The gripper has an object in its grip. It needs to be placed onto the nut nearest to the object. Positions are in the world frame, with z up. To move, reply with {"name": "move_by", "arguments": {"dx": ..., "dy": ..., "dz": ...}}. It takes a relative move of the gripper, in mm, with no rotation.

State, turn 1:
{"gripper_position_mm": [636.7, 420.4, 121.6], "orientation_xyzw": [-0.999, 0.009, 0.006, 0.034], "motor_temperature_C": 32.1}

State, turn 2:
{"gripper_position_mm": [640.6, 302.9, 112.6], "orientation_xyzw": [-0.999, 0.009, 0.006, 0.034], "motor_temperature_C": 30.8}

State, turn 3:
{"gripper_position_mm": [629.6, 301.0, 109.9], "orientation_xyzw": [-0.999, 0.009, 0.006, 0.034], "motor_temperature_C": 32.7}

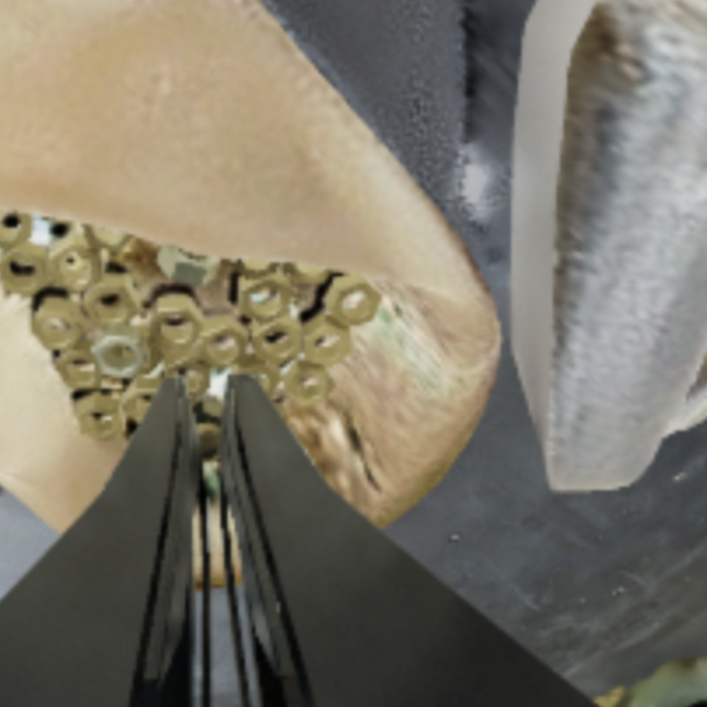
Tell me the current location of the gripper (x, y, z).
[629.6, 301.0, 109.9]
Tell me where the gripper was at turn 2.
[640.6, 302.9, 112.6]
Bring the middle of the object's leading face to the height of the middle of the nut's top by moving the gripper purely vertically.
{"name": "move_by", "arguments": {"dx": 0.0, "dy": 0.0, "dz": -10.9}}
